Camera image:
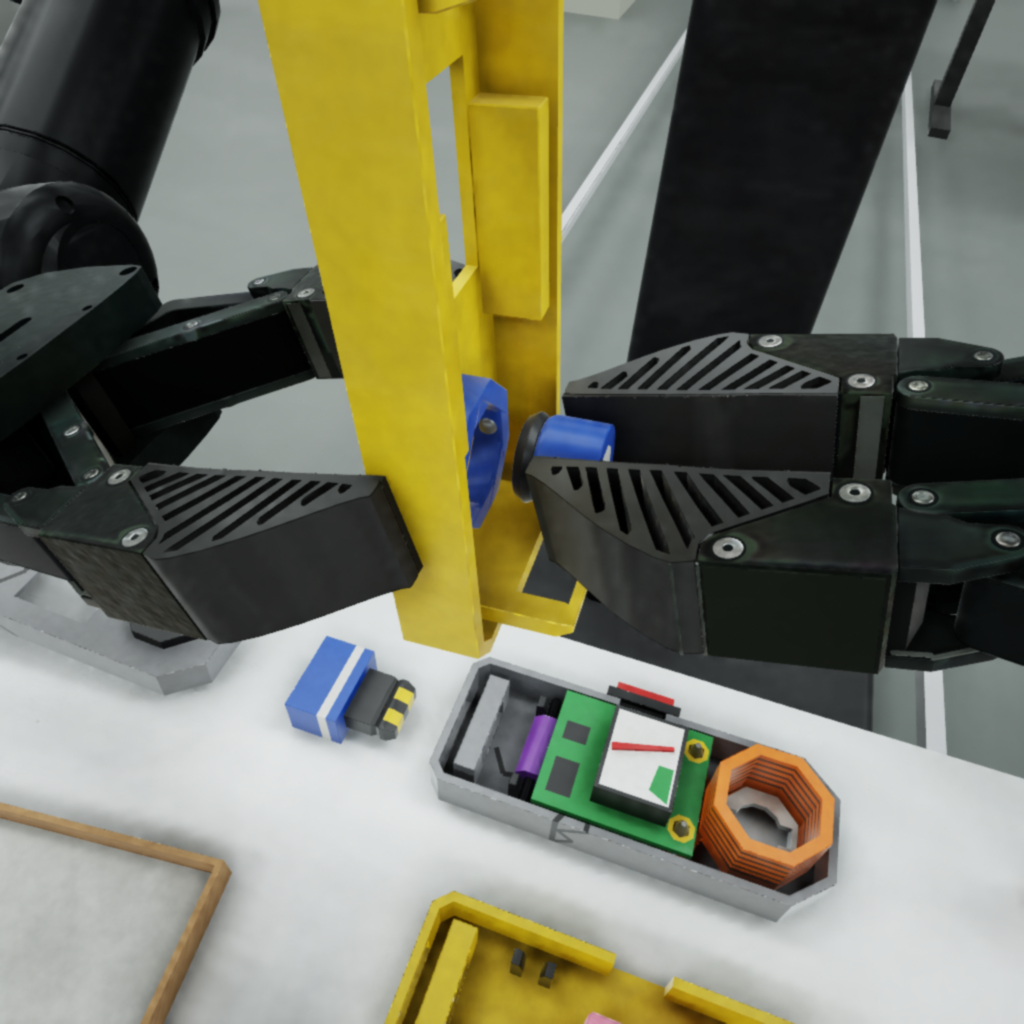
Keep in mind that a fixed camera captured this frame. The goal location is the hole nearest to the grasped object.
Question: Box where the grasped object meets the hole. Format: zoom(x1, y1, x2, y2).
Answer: zoom(360, 320, 580, 540)
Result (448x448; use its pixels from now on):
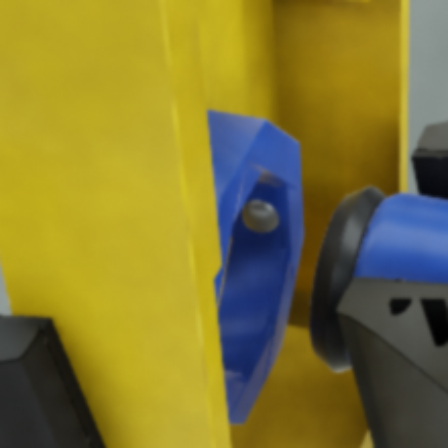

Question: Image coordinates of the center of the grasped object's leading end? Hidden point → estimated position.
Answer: (334, 275)

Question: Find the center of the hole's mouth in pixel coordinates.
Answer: (254, 279)

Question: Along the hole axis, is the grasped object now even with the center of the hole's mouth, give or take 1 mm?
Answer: No

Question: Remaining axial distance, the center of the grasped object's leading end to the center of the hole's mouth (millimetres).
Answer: 10.3 mm

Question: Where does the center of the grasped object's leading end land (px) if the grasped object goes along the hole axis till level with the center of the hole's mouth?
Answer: (251, 261)

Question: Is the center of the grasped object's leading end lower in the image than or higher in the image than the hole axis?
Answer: Higher

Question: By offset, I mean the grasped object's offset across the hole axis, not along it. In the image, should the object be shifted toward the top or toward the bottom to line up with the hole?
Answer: Toward the bottom

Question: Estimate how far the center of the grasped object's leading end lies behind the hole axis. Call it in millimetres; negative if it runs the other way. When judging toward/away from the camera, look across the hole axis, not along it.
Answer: -2.7
